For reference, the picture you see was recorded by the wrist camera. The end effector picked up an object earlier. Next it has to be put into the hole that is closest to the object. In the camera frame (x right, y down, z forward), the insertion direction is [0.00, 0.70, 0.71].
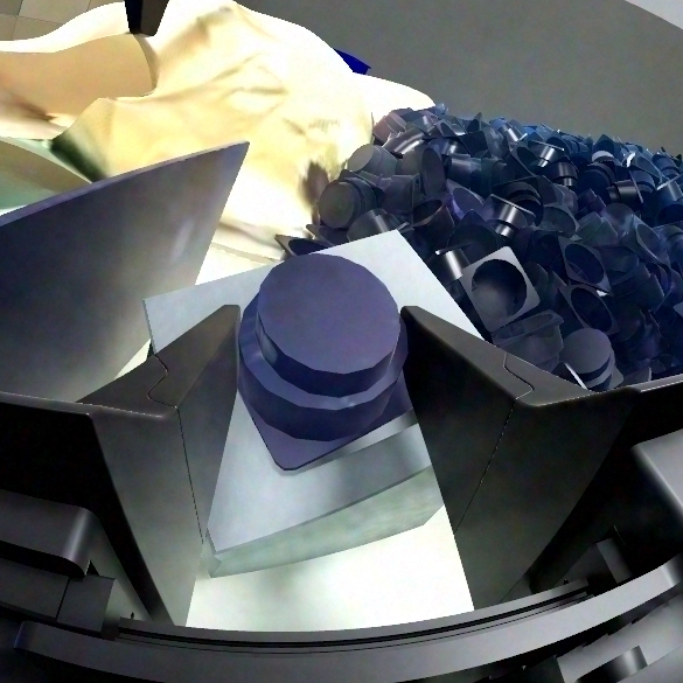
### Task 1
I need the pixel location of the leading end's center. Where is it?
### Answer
(317, 373)

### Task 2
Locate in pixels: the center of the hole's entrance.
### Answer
(328, 370)

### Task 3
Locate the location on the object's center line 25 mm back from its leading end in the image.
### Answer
(327, 318)

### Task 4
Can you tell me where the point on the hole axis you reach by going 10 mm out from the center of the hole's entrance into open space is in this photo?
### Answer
(332, 351)

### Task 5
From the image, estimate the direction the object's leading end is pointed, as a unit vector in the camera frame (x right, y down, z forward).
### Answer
[-0.01, 0.71, 0.70]

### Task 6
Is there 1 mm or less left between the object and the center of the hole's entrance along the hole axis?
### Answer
Yes

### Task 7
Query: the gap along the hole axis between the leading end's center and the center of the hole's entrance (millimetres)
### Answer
1 mm

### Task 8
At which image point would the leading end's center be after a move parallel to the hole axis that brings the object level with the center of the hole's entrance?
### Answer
(317, 375)

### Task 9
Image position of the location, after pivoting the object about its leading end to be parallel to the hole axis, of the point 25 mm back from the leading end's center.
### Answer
(325, 319)

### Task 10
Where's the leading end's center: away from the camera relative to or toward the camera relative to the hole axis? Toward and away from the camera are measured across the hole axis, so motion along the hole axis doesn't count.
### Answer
Toward

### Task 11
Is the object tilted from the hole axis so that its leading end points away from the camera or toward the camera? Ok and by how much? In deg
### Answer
Toward, 1°

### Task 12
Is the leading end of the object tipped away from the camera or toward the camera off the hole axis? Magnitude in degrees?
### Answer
Toward, 1°

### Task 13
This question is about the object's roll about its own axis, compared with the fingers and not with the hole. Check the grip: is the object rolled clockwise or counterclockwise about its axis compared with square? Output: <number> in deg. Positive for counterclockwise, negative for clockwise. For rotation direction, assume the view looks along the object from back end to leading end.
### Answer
27

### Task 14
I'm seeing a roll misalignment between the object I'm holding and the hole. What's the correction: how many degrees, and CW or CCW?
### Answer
5° CW

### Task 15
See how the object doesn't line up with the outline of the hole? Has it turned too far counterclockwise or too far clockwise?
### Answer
counterclockwise
